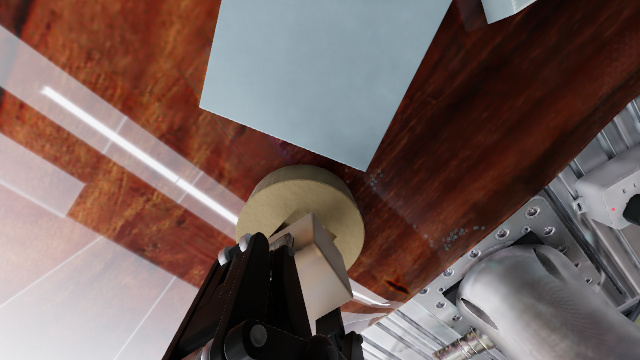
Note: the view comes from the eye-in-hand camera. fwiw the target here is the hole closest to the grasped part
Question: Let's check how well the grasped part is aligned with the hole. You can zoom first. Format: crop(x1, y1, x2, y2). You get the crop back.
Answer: crop(210, 170, 380, 340)
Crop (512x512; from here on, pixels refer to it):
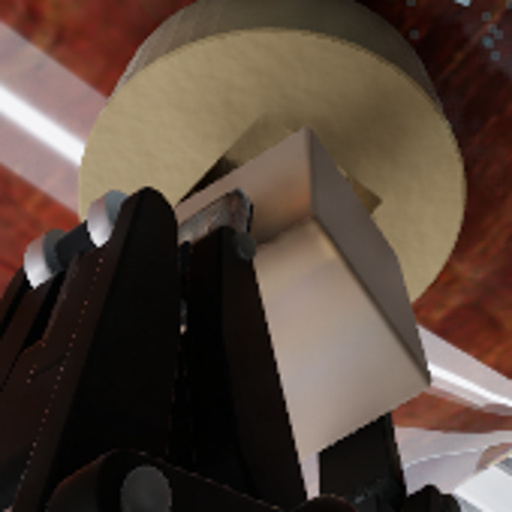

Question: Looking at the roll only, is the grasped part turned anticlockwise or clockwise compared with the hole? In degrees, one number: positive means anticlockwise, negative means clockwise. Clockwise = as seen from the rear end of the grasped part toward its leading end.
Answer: -17

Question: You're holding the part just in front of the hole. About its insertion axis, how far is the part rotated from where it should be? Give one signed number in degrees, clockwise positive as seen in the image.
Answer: +17°

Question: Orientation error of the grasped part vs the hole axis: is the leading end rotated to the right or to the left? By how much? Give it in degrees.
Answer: 0°

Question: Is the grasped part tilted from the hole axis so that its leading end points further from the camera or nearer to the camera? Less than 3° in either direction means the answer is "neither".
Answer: Further

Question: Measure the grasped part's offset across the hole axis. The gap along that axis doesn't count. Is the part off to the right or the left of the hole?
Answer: It's off to the right.

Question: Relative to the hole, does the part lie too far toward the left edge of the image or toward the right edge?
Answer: It lies too far toward the right edge.

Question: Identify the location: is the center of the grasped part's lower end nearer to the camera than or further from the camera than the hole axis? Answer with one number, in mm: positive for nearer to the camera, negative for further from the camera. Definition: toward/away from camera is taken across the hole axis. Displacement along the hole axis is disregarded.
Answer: 9

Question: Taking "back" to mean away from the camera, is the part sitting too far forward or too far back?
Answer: too far forward

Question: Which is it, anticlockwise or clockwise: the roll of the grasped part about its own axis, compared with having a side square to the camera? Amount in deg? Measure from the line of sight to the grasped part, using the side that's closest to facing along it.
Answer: Anticlockwise, 34°
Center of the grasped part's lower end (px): (282, 236)
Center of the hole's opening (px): (274, 208)
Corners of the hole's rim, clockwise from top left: (264, 111), (384, 200), (283, 295), (163, 217)
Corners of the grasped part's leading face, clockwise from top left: (160, 213), (308, 123), (399, 257), (257, 340)
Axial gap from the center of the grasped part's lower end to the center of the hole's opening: 26 mm
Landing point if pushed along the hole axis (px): (283, 188)
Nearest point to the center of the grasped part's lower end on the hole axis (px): (271, 257)
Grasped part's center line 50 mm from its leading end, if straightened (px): (277, 362)
